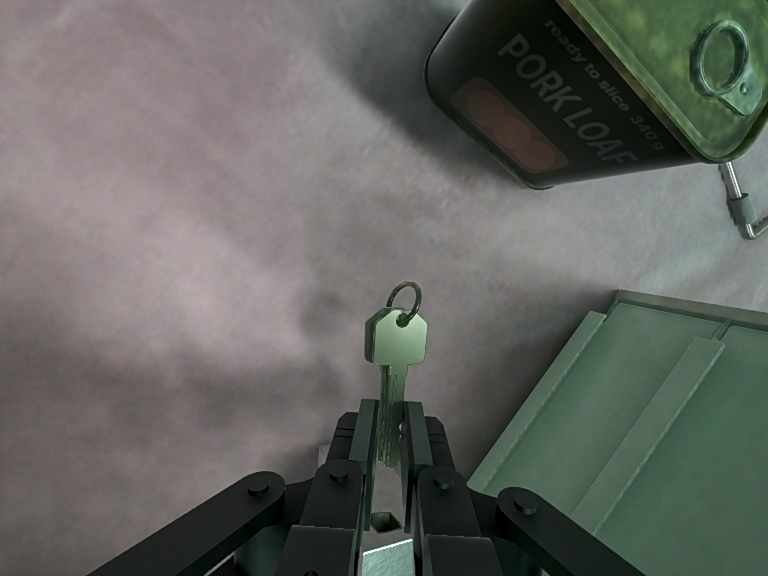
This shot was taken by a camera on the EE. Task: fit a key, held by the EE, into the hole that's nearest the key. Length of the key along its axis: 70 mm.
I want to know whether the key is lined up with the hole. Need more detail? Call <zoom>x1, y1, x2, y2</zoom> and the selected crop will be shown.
<zoom>270, 380, 450, 560</zoom>
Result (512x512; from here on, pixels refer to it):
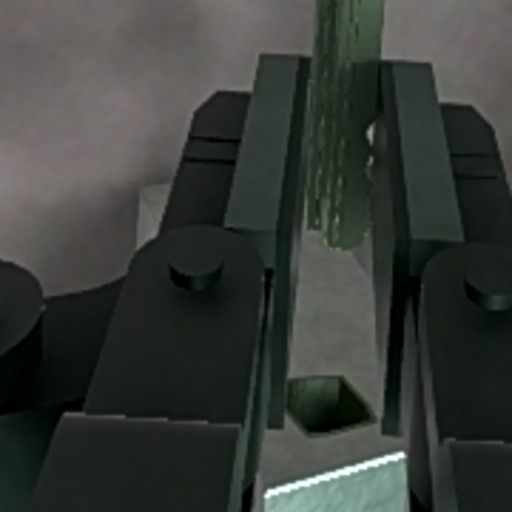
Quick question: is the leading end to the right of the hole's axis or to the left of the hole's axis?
left
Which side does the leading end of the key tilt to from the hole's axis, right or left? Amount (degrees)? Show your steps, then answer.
Leading end at (332, 239)
30 mm back along its center line: (346, 23)
If it were straight, that would be at (351, 24)
The difference has a component of 5.3 px left
At about 7.71 px/mm, that's 5.3 / 7.71 = 0.7 mm
Its rear end leans asin(0.7 / 30) = 1° that way, so its leading end points right
So: 1° right
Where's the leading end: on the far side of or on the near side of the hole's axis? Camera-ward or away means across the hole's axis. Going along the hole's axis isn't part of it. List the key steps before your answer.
Leading end at (332, 239), hole at (322, 402)
Gap along the axis ≈ 20.0 mm
Pushed straight in, it lands at (319, 375)
Its miss has a component of 26.5 px to the far side
Scale that way ≈ 5.7 px/mm
Offset = 26.5 / 5.7 = 4.6 mm
So: far side
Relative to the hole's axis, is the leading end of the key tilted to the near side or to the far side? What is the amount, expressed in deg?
0°
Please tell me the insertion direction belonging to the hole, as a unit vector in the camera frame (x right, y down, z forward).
[-0.08, 0.99, 0.12]
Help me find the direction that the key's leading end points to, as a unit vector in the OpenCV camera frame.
[-0.06, 0.99, 0.12]
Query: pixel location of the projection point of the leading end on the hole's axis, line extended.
(335, 261)
